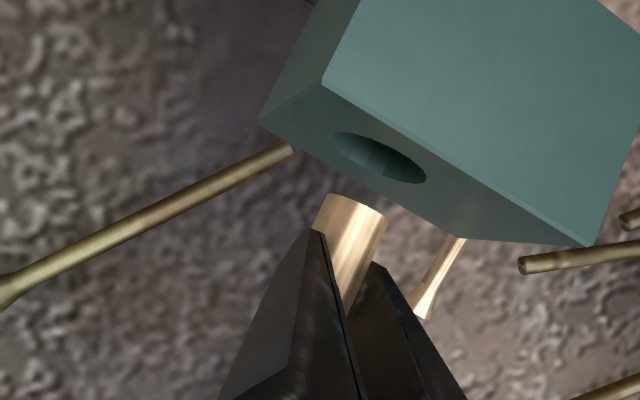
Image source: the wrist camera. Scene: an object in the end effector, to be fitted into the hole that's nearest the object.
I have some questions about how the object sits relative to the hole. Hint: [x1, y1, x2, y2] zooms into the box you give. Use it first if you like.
[240, 50, 470, 280]
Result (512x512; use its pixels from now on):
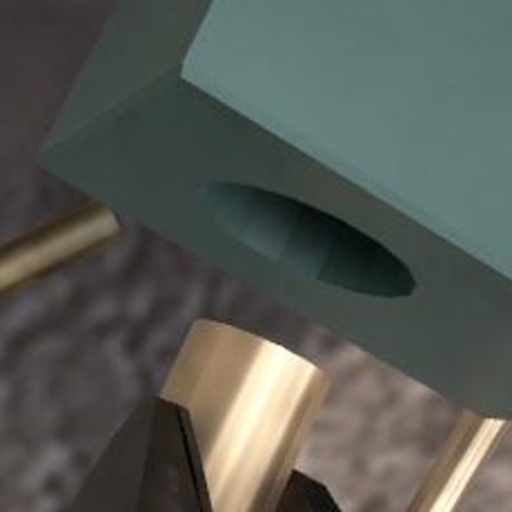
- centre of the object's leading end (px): x=262, y=352
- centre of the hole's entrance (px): x=305, y=242
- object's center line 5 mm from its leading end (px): x=225, y=434
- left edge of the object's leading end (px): x=193, y=321
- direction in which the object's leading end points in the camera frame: [0.42, -0.90, 0.15]
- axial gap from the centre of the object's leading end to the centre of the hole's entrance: 8 mm
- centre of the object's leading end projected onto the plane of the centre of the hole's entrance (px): x=317, y=234
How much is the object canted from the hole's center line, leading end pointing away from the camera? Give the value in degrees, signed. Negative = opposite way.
-1
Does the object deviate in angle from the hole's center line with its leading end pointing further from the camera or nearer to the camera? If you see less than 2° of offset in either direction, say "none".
none
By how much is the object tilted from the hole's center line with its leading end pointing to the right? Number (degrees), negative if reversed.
-1
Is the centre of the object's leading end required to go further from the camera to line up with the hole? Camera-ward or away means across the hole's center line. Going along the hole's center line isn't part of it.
yes
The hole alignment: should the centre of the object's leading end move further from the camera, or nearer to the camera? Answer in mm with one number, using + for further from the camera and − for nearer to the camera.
2
